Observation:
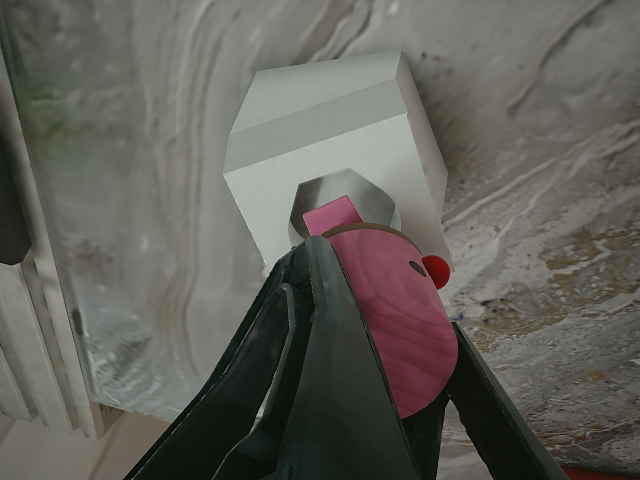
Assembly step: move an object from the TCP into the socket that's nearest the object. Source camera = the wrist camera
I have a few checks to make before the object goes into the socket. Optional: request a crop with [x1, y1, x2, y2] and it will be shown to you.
[230, 100, 510, 380]
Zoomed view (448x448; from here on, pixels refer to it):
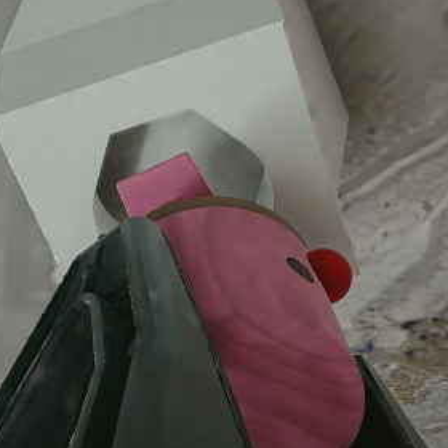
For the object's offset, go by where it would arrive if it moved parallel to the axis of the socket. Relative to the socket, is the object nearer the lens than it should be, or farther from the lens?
Farther
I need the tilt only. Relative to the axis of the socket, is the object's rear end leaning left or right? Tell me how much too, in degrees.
4° right
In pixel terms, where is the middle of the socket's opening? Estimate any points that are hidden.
[183, 206]
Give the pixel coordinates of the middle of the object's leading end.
[188, 234]
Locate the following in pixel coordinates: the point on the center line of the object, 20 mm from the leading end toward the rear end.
[207, 307]
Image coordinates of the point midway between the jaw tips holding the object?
[230, 322]
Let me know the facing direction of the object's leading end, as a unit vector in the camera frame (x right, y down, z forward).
[-0.10, -0.52, 0.85]
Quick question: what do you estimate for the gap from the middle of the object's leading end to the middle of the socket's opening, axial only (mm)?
3.7
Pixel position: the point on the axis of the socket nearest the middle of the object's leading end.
[184, 218]
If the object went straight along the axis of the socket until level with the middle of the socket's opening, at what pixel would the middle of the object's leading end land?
[187, 222]
